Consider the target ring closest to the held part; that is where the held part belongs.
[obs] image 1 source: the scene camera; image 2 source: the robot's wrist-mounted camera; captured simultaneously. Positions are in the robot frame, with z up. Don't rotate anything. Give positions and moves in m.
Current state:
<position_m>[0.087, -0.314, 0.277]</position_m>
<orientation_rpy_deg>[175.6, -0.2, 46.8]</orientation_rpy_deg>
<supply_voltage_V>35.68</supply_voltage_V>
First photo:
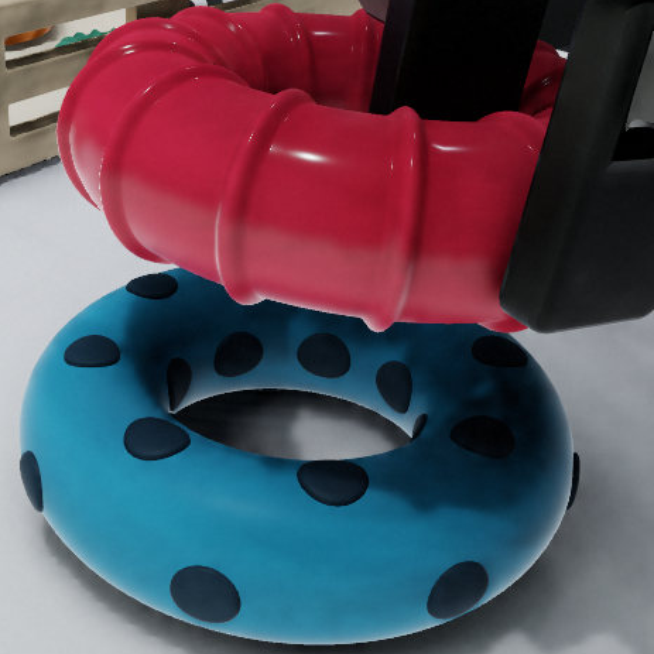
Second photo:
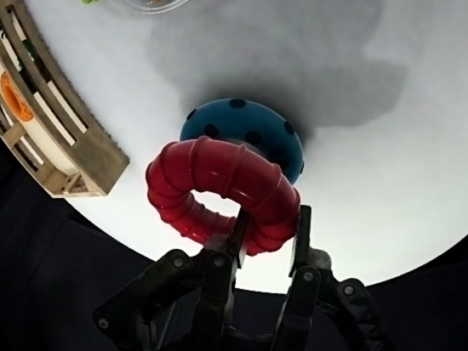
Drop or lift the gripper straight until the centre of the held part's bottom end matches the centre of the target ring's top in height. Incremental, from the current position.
[0.000, 0.000, -0.022]
